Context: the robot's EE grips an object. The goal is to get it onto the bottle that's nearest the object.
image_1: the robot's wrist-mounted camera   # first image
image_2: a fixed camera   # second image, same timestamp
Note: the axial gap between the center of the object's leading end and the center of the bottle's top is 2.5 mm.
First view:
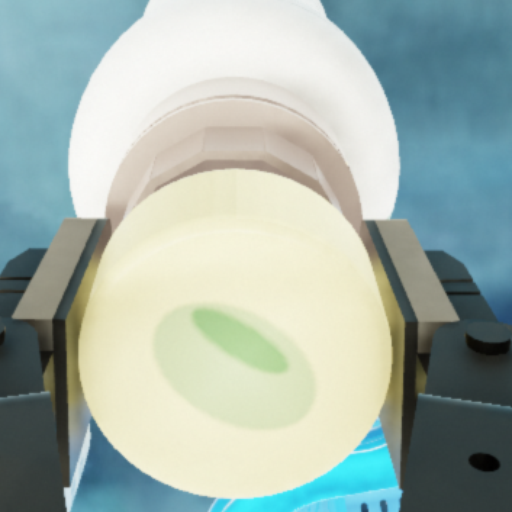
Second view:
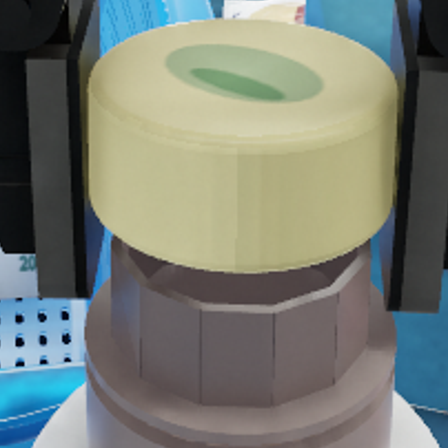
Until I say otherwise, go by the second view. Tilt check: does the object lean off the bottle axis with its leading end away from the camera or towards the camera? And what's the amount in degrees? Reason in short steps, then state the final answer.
If it were straight, the object would be seen about 57° from end-on
It's seen about 62° from end-on
Its back end leans 62 - 57 = 5° away from the camera, so its leading end points towards the camera
=> Towards, 5°
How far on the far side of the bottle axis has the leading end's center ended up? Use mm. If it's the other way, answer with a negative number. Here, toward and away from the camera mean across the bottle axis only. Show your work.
The second view: leading end at (240, 196), bottle at (240, 230)
The first view: leading end at (235, 296), bottle at (234, 262)
Let g be the gap along the axis, d the offset away from the second view's camera, and s the offset to the right in the second view
s ≈ -0.1 mm
In the second view it looks 4.4 mm out along the axis: 0.82 g + 0.57 d = 4.4
In the first view it looks 4.8 mm out along the axis: 0.37 g + 0.93 d + 0.02 s = 4.8
Solving: g = 2.5 mm, d = 4.2 mm
=> 4.2
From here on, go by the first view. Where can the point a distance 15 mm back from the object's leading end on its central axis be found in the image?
(235, 354)
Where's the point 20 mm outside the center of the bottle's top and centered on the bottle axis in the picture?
(233, 323)
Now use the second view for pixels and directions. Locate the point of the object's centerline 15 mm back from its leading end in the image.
(242, 93)
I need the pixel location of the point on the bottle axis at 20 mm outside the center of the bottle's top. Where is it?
(242, 97)
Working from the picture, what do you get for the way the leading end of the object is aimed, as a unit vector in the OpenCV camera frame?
[-0.01, 0.97, 0.26]
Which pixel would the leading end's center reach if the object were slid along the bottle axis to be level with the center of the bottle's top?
(240, 212)
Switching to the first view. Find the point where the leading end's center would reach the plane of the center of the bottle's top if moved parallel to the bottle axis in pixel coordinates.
(235, 289)
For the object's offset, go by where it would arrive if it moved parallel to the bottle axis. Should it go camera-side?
Yes.
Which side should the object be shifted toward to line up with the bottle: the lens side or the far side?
the lens side
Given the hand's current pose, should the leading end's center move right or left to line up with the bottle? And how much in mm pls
Left, 0.2 mm
